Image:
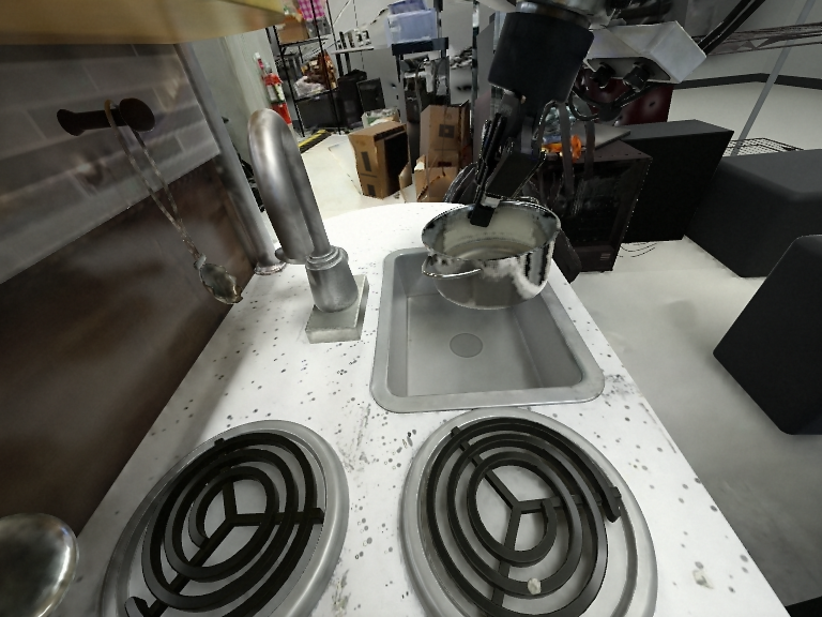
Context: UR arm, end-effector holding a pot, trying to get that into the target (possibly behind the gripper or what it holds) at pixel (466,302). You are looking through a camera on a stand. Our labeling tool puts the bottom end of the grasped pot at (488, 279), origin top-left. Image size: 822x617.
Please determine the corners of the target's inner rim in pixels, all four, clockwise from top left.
(395, 254), (514, 244), (588, 384), (386, 397)
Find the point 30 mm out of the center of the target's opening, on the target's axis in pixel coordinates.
(466, 278)
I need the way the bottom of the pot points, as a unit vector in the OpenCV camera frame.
[0.17, 0.78, 0.61]
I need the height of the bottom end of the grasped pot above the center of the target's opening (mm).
12.9
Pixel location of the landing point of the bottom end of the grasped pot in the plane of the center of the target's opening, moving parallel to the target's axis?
(488, 289)
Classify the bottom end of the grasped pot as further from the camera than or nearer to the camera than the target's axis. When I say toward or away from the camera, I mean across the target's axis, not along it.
further
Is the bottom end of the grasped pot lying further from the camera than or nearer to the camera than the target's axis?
further
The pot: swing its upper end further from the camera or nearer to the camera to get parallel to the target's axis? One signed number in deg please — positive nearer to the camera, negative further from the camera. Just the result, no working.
1
